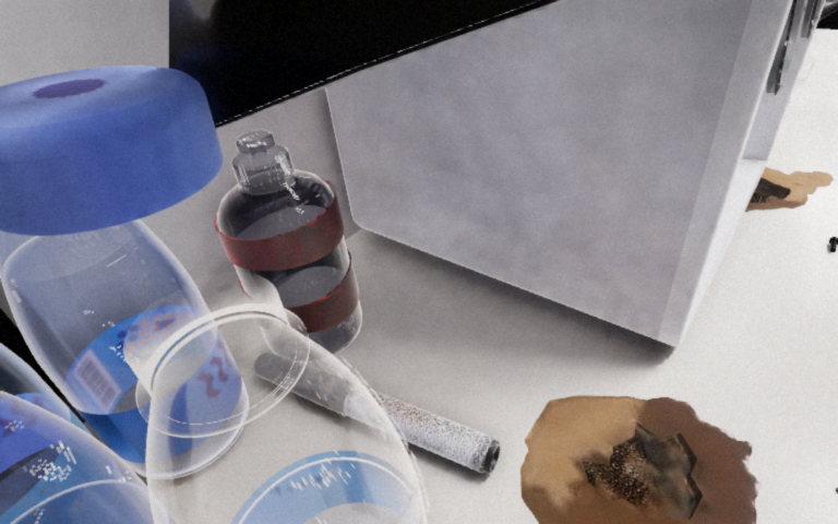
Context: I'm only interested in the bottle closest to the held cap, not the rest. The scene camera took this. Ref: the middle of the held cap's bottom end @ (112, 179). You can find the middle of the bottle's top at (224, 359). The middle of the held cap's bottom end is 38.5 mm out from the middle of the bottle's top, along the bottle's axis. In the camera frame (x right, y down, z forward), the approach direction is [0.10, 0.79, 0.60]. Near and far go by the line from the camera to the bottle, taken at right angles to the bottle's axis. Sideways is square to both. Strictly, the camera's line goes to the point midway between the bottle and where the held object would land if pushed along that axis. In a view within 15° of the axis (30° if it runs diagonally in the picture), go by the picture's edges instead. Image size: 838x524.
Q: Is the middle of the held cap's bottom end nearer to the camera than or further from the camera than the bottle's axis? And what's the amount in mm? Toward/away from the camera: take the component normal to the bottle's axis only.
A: Further, 3 mm

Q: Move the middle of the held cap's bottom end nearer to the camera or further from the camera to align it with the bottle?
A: Nearer

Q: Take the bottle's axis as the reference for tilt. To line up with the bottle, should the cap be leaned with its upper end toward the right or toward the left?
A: Its upper end should be leaned toward the left.
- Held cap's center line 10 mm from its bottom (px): (82, 112)
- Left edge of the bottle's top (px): (135, 405)
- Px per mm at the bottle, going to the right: 5.7
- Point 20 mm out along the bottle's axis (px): (183, 278)
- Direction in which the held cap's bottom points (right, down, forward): [0.03, 0.81, 0.59]
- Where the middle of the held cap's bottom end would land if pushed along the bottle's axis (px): (208, 356)
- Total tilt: 4.2°
